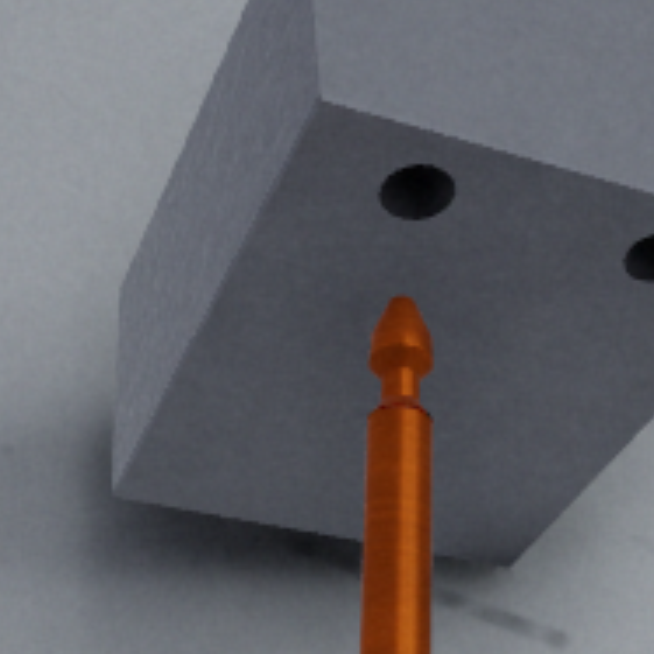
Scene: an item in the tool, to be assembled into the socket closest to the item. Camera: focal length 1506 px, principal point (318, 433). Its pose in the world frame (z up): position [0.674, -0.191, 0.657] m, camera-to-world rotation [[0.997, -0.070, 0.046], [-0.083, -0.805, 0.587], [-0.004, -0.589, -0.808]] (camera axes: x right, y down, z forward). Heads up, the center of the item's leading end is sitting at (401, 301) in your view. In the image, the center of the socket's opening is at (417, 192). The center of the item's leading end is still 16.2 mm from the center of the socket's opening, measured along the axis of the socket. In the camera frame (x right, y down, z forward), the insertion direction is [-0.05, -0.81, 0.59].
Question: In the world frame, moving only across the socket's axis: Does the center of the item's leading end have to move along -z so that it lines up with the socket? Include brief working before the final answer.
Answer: Move right ≈ 2.3 mm, along [0.99, -0.04, 0.12]
Move to the far side ≈ 4.5 mm, along [0.12, 0.00, -0.99]
z: 2.3 × 0.12 + 4.5 × -0.99 = -4.2 mm
Answer: Yes
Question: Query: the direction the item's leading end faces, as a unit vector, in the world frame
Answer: [0.13, 0.99, 0.07]
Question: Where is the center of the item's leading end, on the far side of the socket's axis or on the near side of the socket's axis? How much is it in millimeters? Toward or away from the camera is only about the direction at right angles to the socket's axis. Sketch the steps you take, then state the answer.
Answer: Leading end at (401, 301), socket at (417, 192)
Gap along the axis ≈ 16.2 mm
Pushed straight in, it lands at (386, 159)
Its miss has a component of 36.9 px to the near side
Scale that way ≈ 8.23 px/mm
Offset = 36.9 / 8.23 = 4.5 mm
Answer: Near side, 4.5 mm
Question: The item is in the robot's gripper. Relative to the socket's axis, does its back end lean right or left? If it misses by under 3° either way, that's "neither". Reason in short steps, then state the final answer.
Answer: Leading end at (401, 301)
20 mm back along its center line: (397, 519)
If it were straight, that would be at (423, 510)
The difference has a component of 27.3 px left
At about 13.76 px/mm, that's 27.3 / 13.76 = 2.0 mm
Its back end leans asin(2.0 / 20) = 6° that way, so its leading end points right
Answer: Left
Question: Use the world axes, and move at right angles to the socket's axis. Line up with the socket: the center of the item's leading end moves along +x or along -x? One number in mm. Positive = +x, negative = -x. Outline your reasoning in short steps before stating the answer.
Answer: Move right ≈ 2.3 mm, along [0.99, -0.04, 0.12]
Move to the far side ≈ 4.5 mm, along [0.12, 0.00, -0.99]
x: 2.3 × 0.99 + 4.5 × 0.12 = 2.8 mm
Answer: 2.8
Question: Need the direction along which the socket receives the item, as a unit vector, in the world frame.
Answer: [0.04, 1.00, 0.00]
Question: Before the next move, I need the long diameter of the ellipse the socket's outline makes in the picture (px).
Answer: 77 px
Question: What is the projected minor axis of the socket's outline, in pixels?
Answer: 55 px
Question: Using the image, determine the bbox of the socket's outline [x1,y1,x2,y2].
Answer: [379, 164, 455, 220]
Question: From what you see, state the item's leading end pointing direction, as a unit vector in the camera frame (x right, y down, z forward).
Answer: [0.04, -0.85, 0.53]
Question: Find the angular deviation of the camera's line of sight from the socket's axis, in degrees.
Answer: 45°
